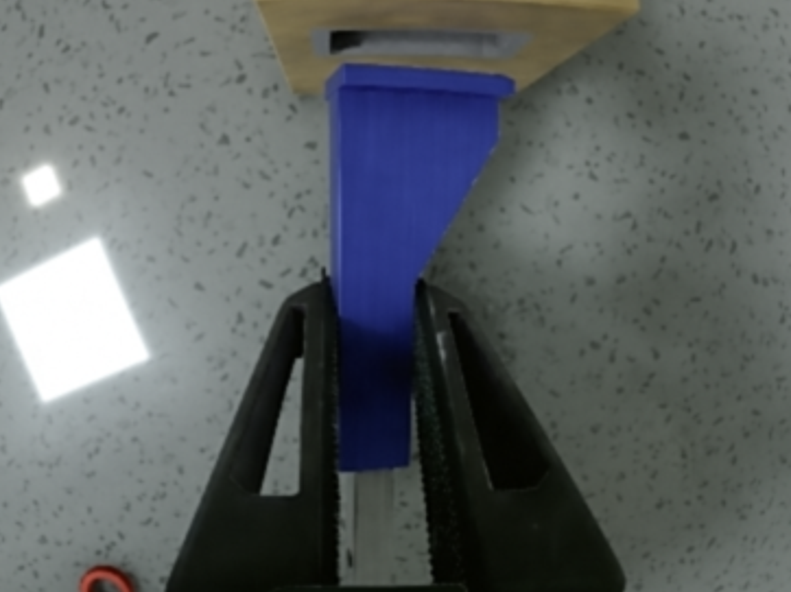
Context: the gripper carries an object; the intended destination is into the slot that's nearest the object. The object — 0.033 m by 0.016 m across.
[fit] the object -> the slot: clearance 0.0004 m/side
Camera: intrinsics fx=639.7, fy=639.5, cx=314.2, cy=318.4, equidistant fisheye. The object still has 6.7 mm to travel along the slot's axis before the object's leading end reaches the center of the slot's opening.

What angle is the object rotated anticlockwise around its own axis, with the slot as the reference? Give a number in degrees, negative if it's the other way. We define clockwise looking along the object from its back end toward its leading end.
-12
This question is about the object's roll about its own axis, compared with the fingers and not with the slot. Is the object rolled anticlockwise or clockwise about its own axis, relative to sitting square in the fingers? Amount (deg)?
12° clockwise
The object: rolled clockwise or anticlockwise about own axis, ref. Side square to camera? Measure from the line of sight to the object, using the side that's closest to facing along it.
Clockwise
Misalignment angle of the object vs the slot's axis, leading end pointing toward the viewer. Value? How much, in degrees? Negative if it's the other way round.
0
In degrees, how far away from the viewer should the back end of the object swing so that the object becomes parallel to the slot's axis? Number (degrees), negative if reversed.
0
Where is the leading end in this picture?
[419, 76]
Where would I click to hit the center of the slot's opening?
[419, 43]
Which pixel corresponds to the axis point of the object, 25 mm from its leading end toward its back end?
[421, 208]
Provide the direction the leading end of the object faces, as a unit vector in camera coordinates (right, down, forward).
[-0.01, -0.99, -0.16]
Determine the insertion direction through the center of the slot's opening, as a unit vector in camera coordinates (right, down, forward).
[-0.02, -0.99, -0.16]
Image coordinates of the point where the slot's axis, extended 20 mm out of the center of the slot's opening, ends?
[422, 146]
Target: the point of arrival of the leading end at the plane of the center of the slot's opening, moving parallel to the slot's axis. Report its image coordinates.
[418, 43]
